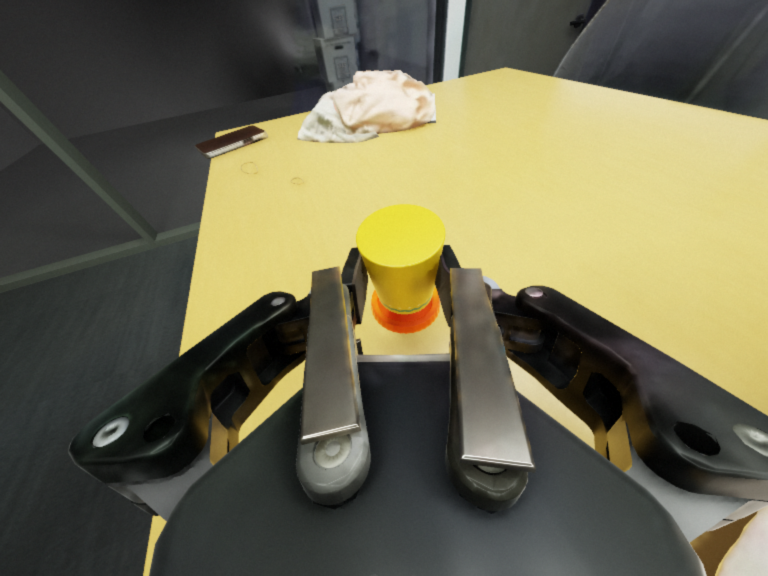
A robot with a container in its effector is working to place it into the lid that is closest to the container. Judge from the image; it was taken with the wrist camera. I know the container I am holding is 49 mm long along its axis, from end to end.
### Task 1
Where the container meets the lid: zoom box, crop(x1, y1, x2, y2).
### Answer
crop(320, 230, 520, 430)
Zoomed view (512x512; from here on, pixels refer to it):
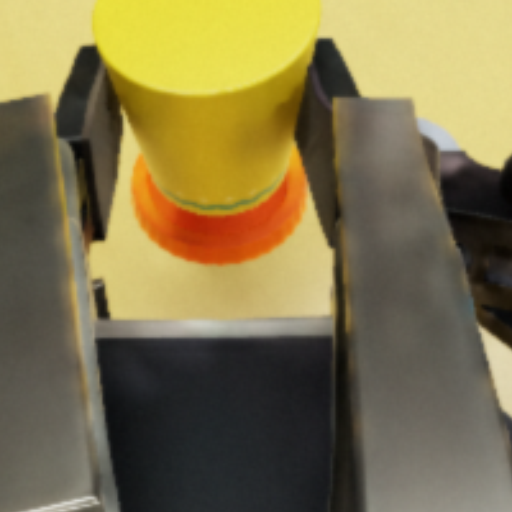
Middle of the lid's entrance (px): (217, 173)
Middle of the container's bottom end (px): (217, 154)
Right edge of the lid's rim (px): (289, 170)
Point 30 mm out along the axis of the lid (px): (213, 97)
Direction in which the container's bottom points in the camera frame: [0.12, 0.56, 0.82]
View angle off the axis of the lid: 38 degrees
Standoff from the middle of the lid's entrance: 18.9 mm
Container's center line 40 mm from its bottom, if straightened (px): (211, 26)
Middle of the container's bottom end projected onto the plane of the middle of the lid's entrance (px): (220, 199)
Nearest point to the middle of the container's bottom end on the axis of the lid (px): (215, 128)

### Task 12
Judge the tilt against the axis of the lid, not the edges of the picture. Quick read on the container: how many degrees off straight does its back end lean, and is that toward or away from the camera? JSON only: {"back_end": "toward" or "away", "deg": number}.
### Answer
{"back_end": "toward", "deg": 6}

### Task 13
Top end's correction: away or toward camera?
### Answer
away

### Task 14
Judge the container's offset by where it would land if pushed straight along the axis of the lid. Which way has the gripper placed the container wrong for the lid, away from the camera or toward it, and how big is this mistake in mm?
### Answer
Toward the camera, 8.7 mm.

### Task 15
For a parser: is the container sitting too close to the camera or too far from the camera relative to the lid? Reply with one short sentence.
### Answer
It is too close to the camera.
